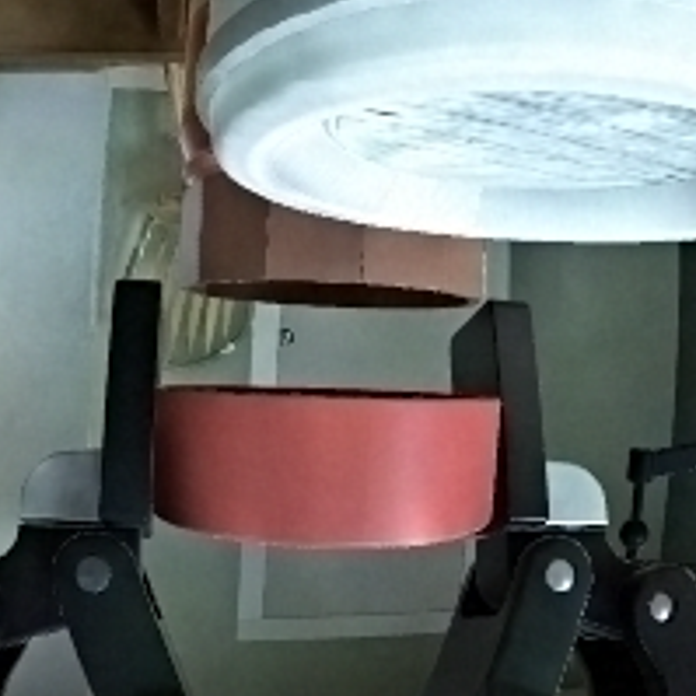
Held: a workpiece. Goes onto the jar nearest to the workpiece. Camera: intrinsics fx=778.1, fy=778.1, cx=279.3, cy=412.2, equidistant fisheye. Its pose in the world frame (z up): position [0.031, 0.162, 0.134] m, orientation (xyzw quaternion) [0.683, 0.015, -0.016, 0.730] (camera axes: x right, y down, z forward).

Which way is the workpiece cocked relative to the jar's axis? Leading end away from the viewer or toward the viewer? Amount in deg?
1° away
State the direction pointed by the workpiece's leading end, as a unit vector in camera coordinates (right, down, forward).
[0.03, -1.00, -0.05]
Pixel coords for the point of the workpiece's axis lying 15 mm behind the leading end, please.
(319, 484)
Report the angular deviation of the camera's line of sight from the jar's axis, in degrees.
85
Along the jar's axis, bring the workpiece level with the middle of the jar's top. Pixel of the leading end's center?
(327, 293)
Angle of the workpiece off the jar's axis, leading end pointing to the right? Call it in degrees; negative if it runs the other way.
-1
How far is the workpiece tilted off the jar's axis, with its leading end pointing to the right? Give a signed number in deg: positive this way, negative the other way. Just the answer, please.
-1
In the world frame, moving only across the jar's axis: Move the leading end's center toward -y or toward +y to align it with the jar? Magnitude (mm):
Hard to tell from this view: probably between 21.0 mm -y and 2.0 mm +y. A closer look or another angle would help.
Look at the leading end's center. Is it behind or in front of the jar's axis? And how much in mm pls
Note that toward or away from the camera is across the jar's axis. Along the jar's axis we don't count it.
Unclear from this view: probably between 17.0 mm in front and 11.0 mm behind. I'd look again from closer, or from another side.
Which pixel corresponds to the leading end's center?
(323, 390)
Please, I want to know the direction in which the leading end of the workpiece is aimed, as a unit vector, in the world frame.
[-0.01, -0.02, -1.00]
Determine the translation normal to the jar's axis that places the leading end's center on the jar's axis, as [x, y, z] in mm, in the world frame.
[0.8, -4.5, 0.0]
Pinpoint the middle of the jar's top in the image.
(330, 296)
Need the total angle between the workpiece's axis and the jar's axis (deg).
1
